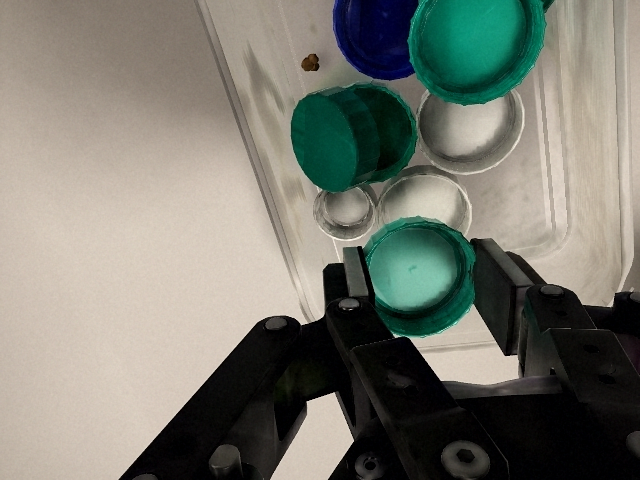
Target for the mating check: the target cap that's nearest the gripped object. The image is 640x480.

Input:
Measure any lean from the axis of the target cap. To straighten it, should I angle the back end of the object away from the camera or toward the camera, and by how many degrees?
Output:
Away from the camera, 11 degrees
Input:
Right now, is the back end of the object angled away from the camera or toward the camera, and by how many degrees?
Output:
Toward the camera, 11 degrees
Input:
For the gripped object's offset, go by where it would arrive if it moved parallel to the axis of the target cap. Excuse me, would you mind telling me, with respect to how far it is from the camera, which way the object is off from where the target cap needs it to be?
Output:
Too far from the camera
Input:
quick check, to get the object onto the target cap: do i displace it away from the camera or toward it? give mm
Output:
toward the camera, 2 mm
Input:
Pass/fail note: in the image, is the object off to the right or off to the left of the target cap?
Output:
Off to the left
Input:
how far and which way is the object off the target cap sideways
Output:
4 mm left
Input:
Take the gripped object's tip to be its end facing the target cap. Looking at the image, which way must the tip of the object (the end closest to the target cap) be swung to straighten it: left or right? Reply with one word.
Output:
right
